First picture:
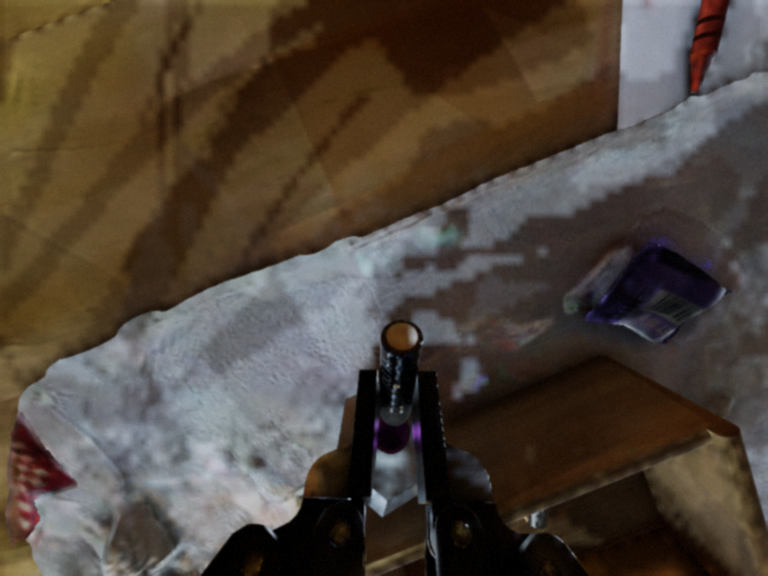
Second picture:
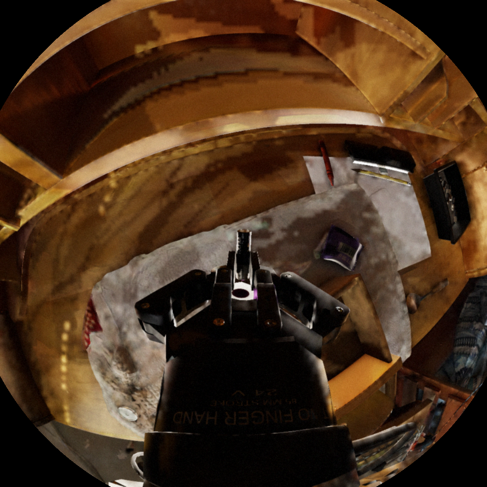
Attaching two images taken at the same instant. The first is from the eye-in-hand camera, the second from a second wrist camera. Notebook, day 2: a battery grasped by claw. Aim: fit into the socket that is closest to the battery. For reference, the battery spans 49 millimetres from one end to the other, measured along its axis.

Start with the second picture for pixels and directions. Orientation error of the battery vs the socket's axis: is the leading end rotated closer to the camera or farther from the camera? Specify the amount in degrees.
Farther, 1.0°
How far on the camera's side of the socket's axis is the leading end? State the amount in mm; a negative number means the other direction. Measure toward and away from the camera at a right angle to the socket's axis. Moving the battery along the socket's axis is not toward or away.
-1.7
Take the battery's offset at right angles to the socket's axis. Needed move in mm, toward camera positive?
1.7 mm
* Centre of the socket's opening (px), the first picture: (390,430)
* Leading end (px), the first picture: (394,410)
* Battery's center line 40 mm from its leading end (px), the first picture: (404,355)
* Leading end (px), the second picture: (242,278)
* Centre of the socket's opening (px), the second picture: (240,293)
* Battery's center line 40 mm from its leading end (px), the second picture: (245,240)
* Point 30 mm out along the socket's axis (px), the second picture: (243,266)
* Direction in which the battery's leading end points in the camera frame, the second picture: [-0.07, 0.95, 0.29]
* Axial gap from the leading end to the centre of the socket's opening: 16.5 mm
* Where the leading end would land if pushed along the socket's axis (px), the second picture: (241,292)
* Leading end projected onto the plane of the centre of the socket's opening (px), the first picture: (391,426)
